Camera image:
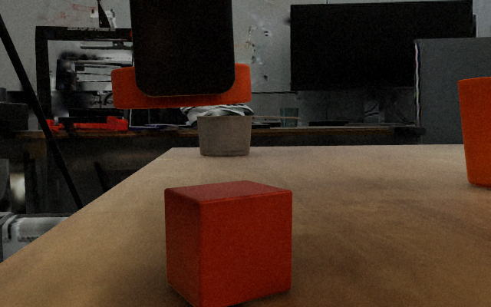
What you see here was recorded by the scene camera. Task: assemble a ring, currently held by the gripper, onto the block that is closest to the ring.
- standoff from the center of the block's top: 26 mm
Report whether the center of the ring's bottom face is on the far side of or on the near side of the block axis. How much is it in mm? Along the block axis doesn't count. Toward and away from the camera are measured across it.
19 mm to the near side
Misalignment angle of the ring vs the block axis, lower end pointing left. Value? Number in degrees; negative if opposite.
-3
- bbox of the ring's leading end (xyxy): [114, 101, 251, 109]
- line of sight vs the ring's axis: 89°
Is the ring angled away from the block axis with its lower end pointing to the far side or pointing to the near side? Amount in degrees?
3° to the far side
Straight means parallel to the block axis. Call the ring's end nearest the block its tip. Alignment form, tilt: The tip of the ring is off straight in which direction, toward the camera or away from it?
The tip is off straight by 3° away from the camera.
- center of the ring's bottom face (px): (184, 105)
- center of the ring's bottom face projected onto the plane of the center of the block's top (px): (186, 200)
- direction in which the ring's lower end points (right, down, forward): [0.05, 0.99, 0.14]
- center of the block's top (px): (226, 188)
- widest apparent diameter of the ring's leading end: 138 px
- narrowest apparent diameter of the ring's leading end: 3 px
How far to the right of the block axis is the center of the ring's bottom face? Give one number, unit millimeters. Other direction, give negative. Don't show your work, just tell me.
-12
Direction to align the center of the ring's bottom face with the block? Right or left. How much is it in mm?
12 mm right
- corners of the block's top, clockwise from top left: (162, 187), (247, 179), (294, 189), (199, 200)
